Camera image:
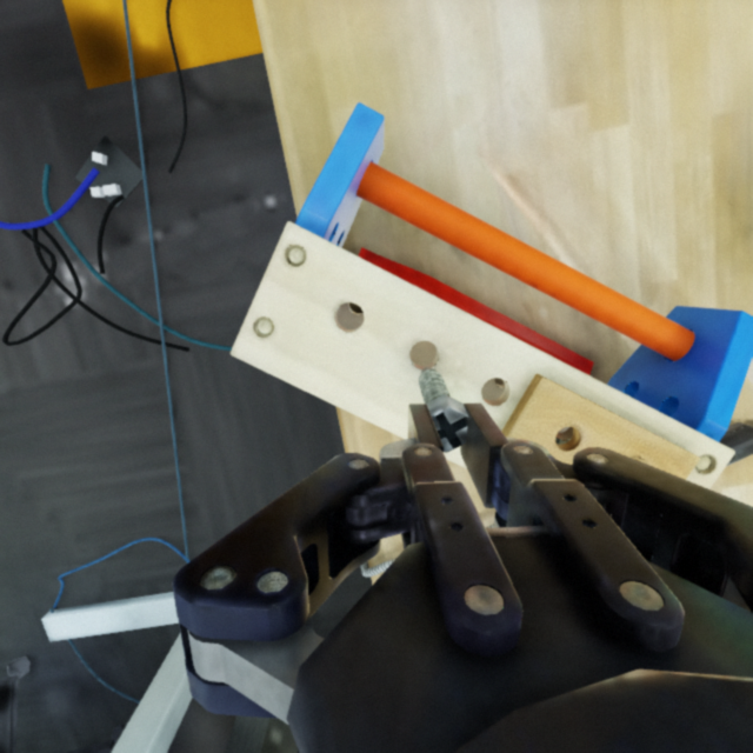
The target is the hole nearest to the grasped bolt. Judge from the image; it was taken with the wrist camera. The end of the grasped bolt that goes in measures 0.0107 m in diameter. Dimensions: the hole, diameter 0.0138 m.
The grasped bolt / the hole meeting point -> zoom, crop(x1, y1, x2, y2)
crop(370, 320, 490, 440)
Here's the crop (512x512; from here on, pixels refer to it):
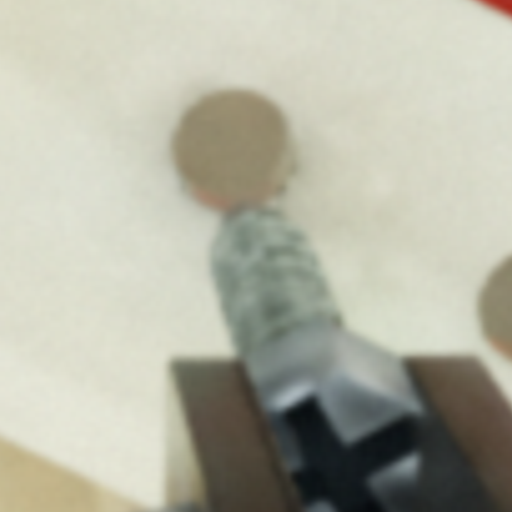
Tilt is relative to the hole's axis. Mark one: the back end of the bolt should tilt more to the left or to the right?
left
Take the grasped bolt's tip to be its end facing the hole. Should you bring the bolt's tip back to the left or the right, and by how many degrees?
The right, 3°
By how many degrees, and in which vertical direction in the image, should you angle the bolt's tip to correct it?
12° down
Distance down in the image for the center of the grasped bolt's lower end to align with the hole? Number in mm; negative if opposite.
-7
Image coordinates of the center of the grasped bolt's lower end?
(251, 228)
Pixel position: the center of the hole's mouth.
(234, 150)
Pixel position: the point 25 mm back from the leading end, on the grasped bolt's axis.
(286, 332)
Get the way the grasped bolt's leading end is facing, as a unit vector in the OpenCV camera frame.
[-0.04, -0.41, 0.91]
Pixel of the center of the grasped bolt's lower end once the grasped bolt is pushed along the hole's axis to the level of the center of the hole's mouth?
(242, 210)
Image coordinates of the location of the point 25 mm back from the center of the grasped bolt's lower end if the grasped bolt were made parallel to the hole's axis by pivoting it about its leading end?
(276, 281)
